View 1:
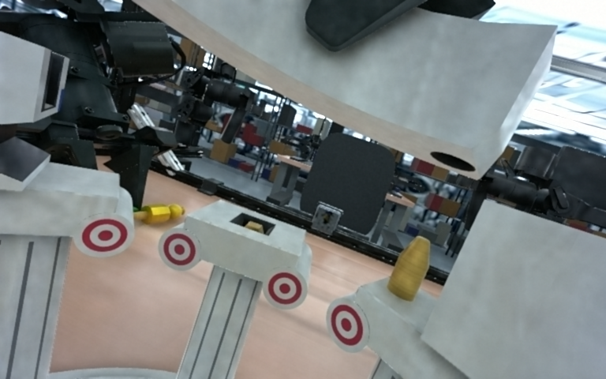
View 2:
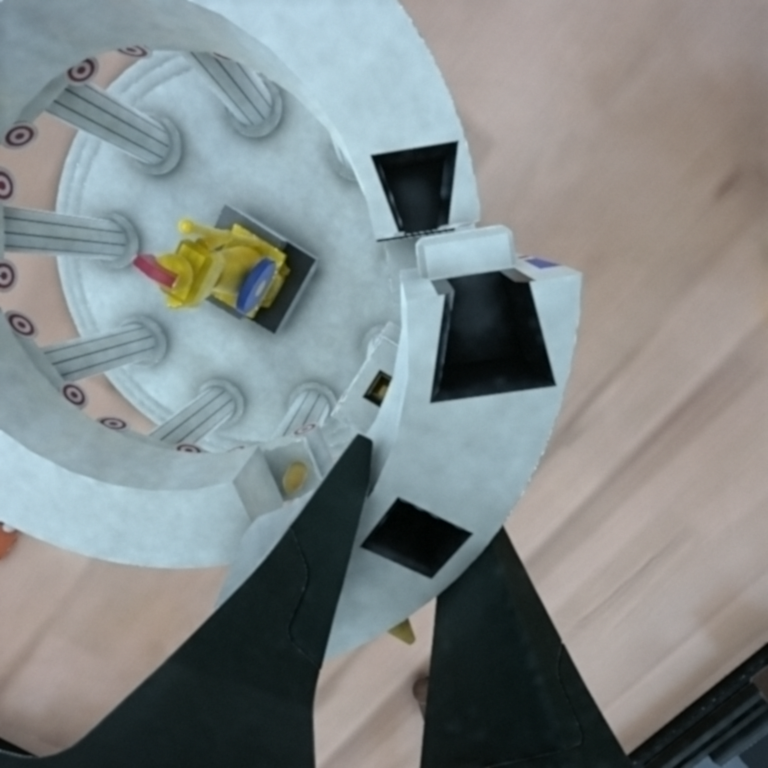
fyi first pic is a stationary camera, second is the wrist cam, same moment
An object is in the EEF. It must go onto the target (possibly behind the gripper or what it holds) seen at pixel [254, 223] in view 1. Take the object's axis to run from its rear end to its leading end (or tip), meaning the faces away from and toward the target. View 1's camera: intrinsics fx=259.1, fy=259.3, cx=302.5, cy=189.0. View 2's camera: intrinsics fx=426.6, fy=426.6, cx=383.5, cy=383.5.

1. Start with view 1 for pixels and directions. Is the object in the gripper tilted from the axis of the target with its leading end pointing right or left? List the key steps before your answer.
Leading end at (304, 90)
10 mm back along its center line: (320, 57)
If it were straight, that would be at (315, 53)
The difference has a component of 5.6 px right
At about 3.64 px/mm, that's 5.6 / 3.64 = 1.5 mm
Its rear end leans asin(1.5 / 10) = 9° that way, so its leading end points left
=> Left
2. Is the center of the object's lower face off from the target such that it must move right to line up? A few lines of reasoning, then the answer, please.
Leading end at (304, 90), target at (254, 223)
Gap along the axis ≈ 41.3 mm
Pushed straight on, it lands at (260, 223)
Its miss has a component of 6.1 px right
Scale that way ≈ 3.31 px/mm
Offset = 6.1 / 3.31 = 1.8 mm
=> No
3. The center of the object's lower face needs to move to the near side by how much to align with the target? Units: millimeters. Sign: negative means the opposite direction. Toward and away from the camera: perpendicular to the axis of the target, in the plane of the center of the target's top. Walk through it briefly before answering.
View 1: leading end at (304, 90), target at (254, 223)
View 2: leading end at (385, 442), target at (385, 392)
Let g be the gap along the axis, d the offset away from view 1's camera, and s the offset to the right in view 1
s ≈ 1.8 mm
In view 1 it looks 39.2 mm out along the axis: 0.94 g + 0.33 d = 39.2
In view 2 it looks 0.1 mm across the axis (right is positive): 0.93 d - 0.38 s = 0.1
Solving: g = 41.4 mm, d = 0.8 mm
=> 0.8
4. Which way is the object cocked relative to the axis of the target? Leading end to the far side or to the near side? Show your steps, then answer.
If it were straight, the object would be seen about 101° from end-on
It's seen about 105° from end-on
Its rear end leans 105 - 101 = 4° to the far side, so its leading end points to the near side
=> Near side
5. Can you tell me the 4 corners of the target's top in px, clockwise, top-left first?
(184, 213), (219, 198), (307, 230), (302, 256)
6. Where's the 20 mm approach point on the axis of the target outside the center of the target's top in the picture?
(274, 160)
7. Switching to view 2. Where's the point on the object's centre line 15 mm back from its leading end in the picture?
(385, 478)
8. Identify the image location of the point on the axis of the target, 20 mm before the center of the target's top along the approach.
(385, 409)
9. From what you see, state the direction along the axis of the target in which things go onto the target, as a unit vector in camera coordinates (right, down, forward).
[0.00, -0.26, 0.97]
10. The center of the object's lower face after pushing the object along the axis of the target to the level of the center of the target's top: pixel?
(385, 397)
